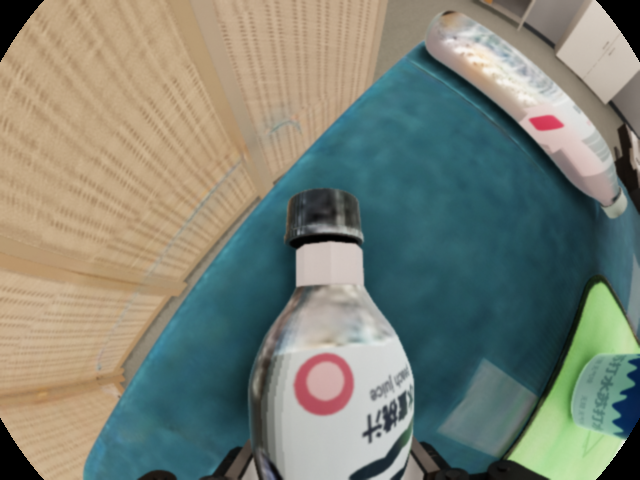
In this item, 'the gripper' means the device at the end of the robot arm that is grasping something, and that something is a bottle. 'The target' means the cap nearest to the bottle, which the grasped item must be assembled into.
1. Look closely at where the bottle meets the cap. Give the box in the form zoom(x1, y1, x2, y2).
zoom(190, 110, 470, 390)
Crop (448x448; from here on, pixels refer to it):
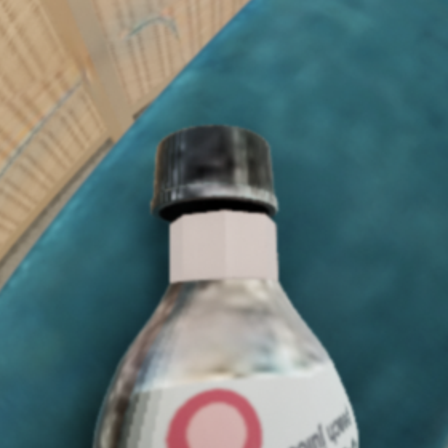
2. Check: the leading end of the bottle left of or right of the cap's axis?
Right
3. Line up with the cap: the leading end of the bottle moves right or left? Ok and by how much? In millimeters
2.3 mm left
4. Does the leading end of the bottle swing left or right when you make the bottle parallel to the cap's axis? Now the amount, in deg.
0.1° right
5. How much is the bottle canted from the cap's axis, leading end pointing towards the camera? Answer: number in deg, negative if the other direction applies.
0.2
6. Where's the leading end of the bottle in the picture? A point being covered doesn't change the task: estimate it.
(222, 224)
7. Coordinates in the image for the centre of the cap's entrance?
(214, 214)
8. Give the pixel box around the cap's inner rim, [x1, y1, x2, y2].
[158, 198, 269, 226]
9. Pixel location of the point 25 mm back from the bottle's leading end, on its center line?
(224, 319)
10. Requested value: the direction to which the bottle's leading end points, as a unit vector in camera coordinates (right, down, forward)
[-0.01, -0.96, 0.27]
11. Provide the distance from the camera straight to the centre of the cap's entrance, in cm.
10.7 cm
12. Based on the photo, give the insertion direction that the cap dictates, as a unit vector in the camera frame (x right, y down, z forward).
[-0.01, -0.96, 0.27]
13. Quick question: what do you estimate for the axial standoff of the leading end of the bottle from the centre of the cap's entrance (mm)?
2.5
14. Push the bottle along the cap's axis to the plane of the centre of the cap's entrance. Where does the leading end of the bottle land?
(222, 215)
